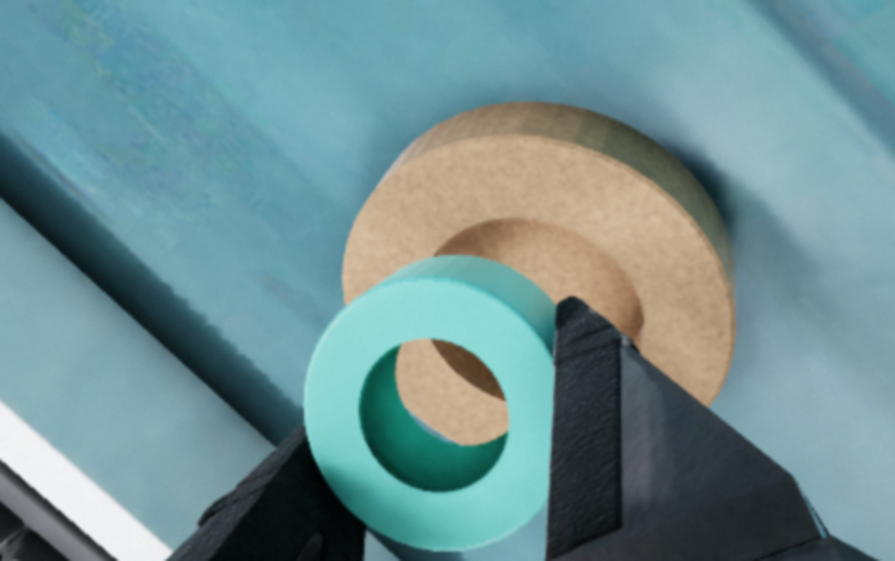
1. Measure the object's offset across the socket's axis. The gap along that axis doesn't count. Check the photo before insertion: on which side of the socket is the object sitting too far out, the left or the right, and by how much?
The left, 8 mm

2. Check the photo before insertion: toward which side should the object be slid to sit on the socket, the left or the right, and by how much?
The right, 8 mm

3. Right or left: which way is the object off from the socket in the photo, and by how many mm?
Left, 8 mm

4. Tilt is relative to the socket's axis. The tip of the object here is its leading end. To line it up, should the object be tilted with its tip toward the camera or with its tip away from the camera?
Tilt it 21° with its tip toward the camera.

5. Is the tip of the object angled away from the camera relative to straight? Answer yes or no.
yes

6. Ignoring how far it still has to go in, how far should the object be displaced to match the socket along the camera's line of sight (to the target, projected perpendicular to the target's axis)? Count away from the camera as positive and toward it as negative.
+6 mm

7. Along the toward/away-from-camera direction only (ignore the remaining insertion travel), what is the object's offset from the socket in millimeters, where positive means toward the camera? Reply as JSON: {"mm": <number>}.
{"mm": 6}
